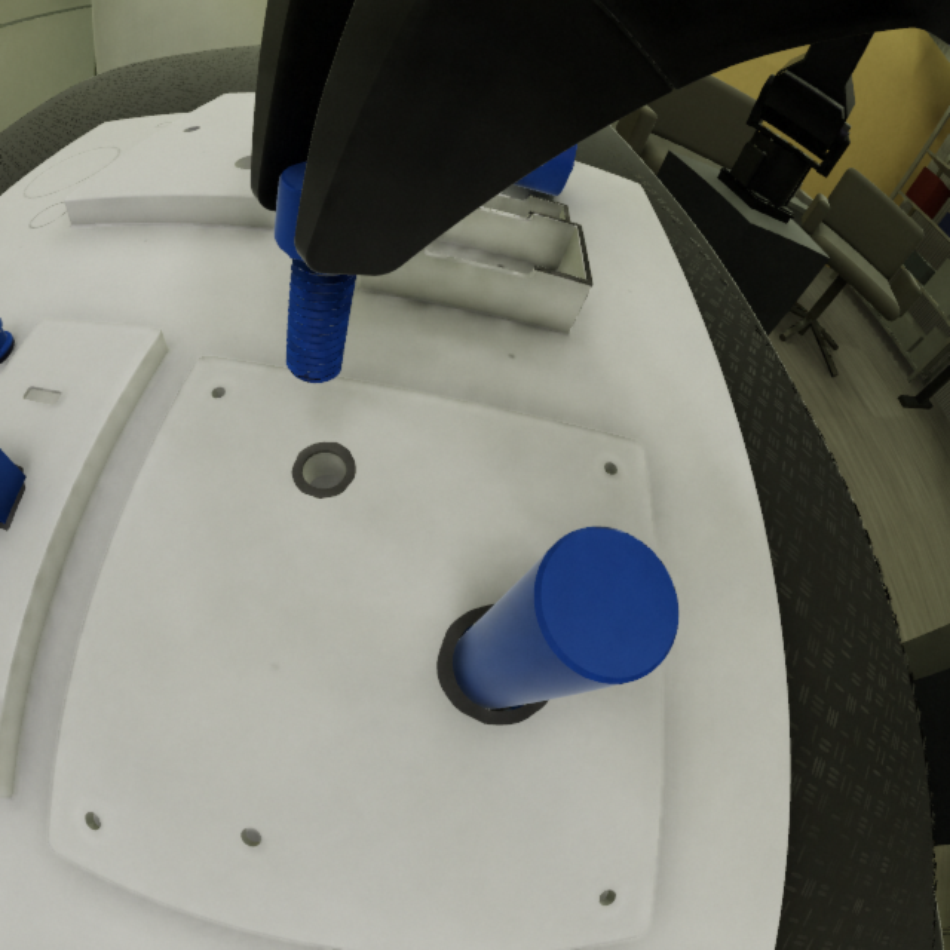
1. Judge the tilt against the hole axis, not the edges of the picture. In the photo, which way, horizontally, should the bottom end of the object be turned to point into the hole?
Right

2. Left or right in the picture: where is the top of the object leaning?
Right

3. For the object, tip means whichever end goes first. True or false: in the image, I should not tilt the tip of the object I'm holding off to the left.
True

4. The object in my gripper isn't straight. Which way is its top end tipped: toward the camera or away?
Away from the camera.

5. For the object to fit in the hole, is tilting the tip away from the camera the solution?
Yes
